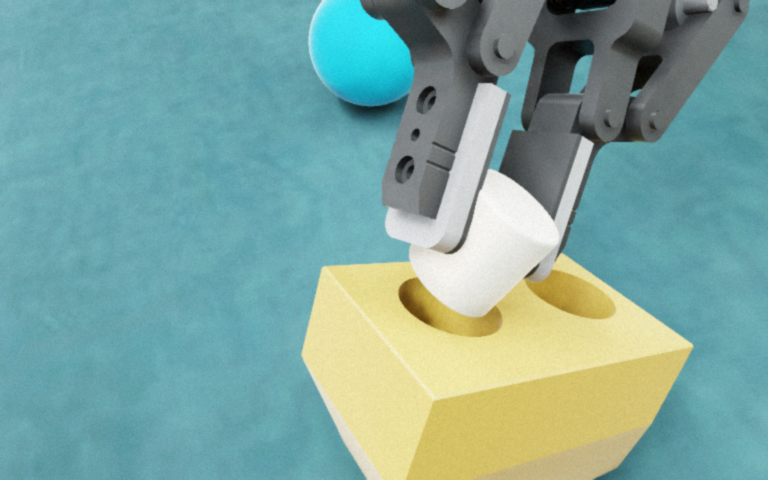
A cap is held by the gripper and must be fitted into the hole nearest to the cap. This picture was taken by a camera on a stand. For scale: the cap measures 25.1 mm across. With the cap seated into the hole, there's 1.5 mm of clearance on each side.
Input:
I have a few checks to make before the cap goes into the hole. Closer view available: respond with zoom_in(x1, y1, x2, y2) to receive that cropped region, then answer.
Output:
zoom_in(320, 150, 570, 400)
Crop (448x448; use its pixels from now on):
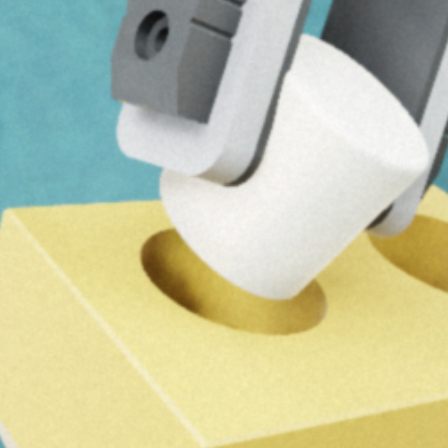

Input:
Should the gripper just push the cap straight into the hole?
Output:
No. Swing the cap's rear end 21.9° left and 3.4° away from the camera, pivoting on its leading end. Shift the cap 2.4 mm right and 4.5 mm away from the camera. Then push it straight in.

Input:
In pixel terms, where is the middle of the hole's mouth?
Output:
[233, 277]

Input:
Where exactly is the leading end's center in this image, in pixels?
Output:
[232, 228]

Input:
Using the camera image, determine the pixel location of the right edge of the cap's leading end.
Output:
[302, 284]

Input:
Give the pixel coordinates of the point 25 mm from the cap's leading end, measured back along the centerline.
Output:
[351, 102]

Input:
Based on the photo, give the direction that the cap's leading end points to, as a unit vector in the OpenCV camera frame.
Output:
[-0.56, 0.68, 0.47]

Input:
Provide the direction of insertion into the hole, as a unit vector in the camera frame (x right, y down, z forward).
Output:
[-0.24, 0.88, 0.41]

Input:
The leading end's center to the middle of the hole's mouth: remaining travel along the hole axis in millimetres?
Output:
9.5 mm

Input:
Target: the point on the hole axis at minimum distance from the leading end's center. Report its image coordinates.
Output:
[253, 221]

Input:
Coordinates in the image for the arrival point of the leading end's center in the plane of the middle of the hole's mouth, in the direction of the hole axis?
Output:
[213, 285]

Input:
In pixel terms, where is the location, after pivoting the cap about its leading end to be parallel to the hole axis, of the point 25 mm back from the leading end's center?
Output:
[287, 64]

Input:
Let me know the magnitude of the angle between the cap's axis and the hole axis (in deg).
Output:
22.1°
